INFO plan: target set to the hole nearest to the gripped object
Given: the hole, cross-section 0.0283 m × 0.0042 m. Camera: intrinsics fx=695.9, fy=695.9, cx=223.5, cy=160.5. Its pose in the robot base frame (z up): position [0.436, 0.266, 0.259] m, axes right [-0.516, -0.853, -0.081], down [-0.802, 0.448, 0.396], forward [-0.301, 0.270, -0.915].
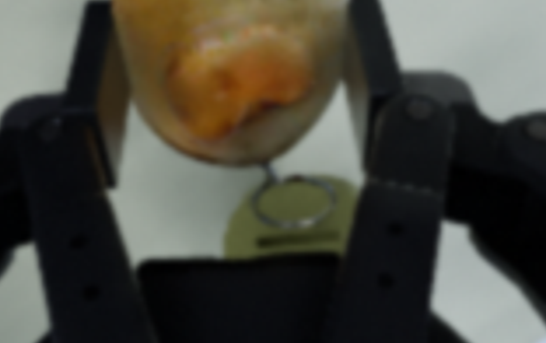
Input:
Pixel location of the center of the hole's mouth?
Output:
(298, 239)
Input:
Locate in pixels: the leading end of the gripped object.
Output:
(296, 226)
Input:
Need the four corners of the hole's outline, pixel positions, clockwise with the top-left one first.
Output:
(255, 237), (341, 230), (342, 241), (255, 248)
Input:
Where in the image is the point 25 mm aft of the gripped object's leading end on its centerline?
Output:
(290, 178)
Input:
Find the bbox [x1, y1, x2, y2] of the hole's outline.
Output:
[255, 230, 342, 248]
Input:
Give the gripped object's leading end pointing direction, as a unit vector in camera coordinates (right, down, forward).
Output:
[0.15, 0.62, 0.77]
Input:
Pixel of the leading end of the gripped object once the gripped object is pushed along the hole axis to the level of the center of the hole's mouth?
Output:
(299, 245)
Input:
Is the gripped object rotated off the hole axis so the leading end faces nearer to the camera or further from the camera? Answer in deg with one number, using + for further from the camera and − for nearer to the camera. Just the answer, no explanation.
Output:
0
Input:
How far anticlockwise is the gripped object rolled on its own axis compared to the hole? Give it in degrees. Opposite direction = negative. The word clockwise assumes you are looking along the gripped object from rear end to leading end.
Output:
1
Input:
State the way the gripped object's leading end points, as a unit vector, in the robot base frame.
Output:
[-0.81, 0.36, -0.47]
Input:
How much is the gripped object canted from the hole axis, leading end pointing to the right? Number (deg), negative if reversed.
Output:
-1
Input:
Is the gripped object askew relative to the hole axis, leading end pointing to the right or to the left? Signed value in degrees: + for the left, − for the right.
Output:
1
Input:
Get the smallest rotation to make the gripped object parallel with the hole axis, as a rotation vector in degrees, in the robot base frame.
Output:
[-1, 0, 1]
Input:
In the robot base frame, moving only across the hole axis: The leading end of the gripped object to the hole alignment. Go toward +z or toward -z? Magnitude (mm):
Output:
2.1 mm -z
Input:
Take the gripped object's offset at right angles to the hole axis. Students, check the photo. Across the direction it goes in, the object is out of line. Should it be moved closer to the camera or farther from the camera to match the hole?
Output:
Farther
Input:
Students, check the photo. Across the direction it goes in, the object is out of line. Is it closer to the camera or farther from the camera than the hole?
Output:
Closer
